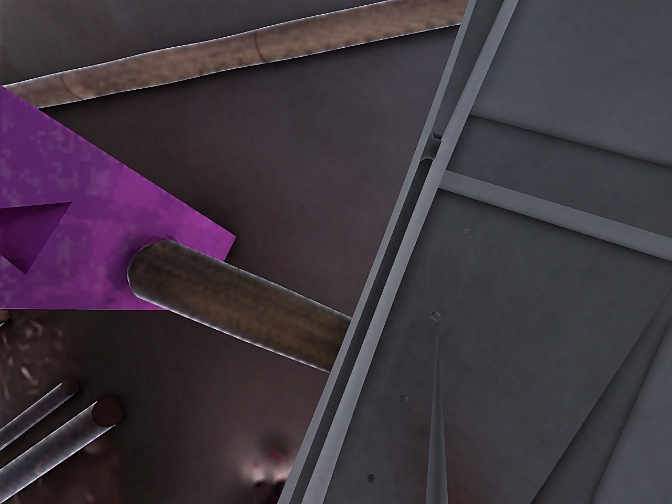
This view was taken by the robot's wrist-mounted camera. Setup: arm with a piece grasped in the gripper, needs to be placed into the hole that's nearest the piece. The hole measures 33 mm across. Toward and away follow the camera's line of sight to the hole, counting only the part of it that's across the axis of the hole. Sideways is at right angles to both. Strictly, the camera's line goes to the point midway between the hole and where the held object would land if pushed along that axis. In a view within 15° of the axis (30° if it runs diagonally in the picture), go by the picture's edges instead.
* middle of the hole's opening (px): [155, 263]
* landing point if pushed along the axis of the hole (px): [130, 256]
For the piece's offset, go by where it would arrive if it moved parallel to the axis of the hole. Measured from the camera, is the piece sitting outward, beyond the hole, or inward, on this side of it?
Inward
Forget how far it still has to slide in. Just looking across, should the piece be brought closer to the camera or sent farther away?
farther away
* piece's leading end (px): [145, 263]
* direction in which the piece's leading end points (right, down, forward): [-0.93, -0.37, 0.05]
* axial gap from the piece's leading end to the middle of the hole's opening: 8.7 mm
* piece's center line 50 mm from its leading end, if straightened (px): [240, 307]
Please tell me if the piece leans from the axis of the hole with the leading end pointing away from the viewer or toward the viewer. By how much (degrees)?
toward, 5°
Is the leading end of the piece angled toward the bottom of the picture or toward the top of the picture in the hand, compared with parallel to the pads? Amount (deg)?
up, 1°
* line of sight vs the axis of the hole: 53°
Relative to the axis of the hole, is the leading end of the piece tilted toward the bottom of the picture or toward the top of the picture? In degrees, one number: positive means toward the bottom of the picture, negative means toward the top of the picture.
2
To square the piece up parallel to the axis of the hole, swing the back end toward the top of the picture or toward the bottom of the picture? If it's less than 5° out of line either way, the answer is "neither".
neither
